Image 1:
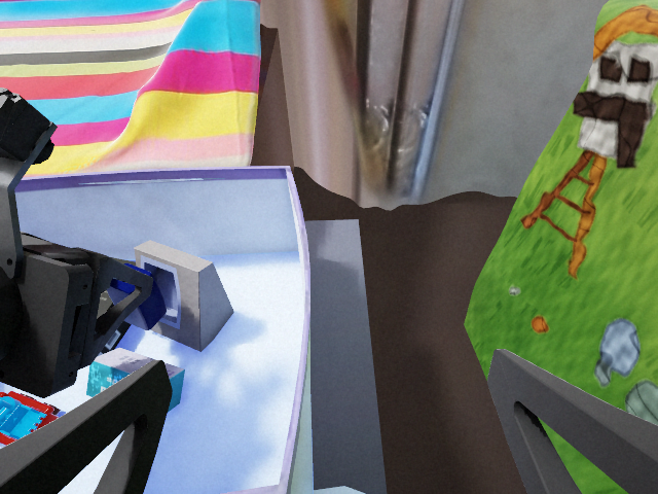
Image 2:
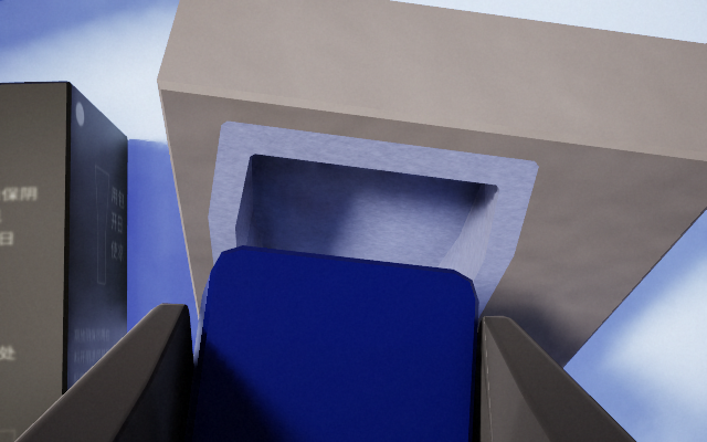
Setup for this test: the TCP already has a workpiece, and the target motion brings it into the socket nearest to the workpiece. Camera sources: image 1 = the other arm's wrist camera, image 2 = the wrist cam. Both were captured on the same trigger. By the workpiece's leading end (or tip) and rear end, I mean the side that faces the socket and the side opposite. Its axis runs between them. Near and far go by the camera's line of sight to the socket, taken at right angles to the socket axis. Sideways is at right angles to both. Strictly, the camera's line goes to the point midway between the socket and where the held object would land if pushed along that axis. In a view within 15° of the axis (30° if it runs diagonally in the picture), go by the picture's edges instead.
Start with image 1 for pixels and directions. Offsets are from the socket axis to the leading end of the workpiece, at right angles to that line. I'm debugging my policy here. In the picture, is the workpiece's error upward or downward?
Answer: Upward
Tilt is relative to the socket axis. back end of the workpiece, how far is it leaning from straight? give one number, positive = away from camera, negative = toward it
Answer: +11°
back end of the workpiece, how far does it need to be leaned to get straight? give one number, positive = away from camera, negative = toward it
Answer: -11°
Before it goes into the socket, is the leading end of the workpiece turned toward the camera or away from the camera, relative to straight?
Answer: toward
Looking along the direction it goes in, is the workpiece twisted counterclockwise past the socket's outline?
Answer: No.
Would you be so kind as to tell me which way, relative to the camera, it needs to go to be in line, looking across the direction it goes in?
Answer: Away from the camera
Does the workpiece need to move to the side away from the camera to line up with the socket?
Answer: Yes
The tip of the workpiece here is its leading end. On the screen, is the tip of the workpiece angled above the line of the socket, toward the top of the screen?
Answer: Yes
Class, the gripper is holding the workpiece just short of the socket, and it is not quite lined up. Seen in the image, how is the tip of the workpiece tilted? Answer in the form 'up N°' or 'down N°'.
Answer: up 13°
